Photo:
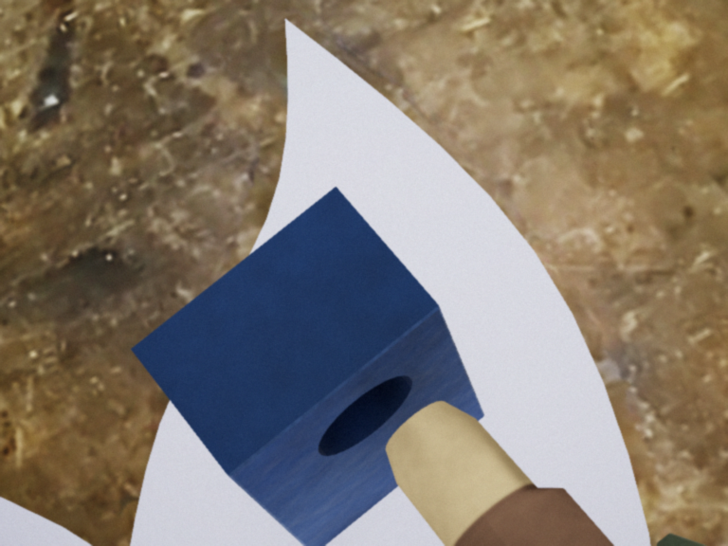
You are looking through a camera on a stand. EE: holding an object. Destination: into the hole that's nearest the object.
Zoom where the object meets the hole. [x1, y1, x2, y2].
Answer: [250, 176, 620, 546]
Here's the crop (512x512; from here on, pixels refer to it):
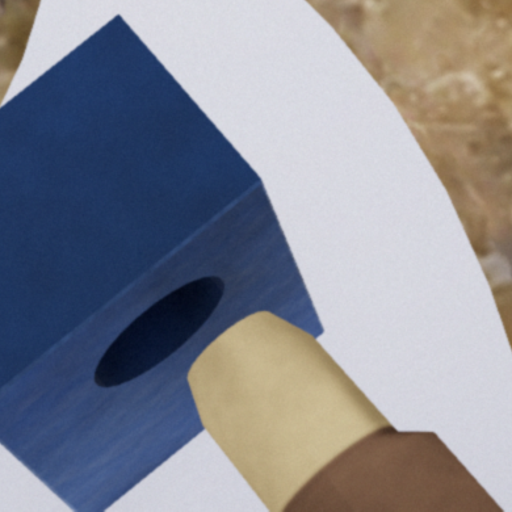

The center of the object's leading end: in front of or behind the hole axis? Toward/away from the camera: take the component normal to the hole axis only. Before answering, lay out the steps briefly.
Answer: Leading end at (225, 342), hole at (159, 332)
Gap along the axis ≈ 10.5 mm
Pushed straight in, it lands at (188, 297)
Its miss has a component of 9.0 px toward the viewer
Scale that way ≈ 1.78 px/mm
Offset = 9.0 / 1.78 = 5.1 mm
So: in front

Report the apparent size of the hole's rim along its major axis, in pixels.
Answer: 164

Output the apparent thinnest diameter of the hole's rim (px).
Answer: 50

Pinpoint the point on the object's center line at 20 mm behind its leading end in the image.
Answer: (299, 431)

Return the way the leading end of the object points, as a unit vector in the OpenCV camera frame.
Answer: [-0.61, -0.71, 0.35]

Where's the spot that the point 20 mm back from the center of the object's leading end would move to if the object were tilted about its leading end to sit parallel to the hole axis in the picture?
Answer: (299, 431)
